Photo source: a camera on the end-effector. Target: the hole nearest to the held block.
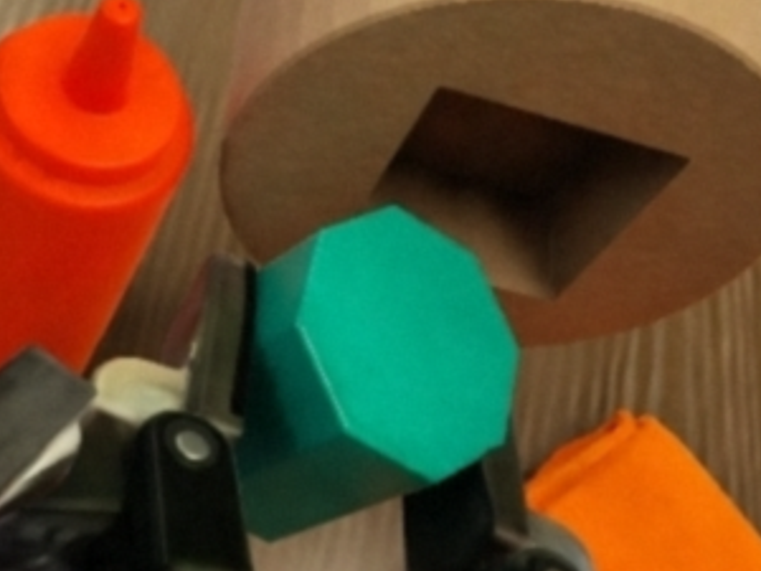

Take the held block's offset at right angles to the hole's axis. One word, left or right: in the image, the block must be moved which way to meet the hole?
right
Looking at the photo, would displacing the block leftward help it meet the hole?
No
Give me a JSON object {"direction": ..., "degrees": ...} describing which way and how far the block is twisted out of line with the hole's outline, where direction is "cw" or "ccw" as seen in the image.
{"direction": "cw", "degrees": 17.6}
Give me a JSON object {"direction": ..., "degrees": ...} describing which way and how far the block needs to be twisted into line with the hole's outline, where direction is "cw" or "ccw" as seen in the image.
{"direction": "ccw", "degrees": 17.6}
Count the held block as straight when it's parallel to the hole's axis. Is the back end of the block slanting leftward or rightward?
It slants leftward.
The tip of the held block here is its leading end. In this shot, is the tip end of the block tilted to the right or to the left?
It's tilted to the right.
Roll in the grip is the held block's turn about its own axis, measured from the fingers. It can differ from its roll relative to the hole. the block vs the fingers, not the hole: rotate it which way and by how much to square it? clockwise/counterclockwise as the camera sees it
counterclockwise, 11.8°
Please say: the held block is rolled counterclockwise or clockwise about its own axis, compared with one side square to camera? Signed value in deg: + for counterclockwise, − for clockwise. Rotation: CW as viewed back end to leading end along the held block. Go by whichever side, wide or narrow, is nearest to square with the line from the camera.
-31.4
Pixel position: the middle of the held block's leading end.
(353, 277)
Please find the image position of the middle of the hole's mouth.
(502, 205)
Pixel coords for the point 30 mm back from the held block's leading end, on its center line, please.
(318, 448)
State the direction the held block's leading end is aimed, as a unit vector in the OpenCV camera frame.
[0.19, -0.83, 0.53]
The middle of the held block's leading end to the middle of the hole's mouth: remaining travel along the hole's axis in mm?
15.7 mm
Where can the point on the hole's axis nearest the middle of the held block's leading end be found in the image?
(503, 286)
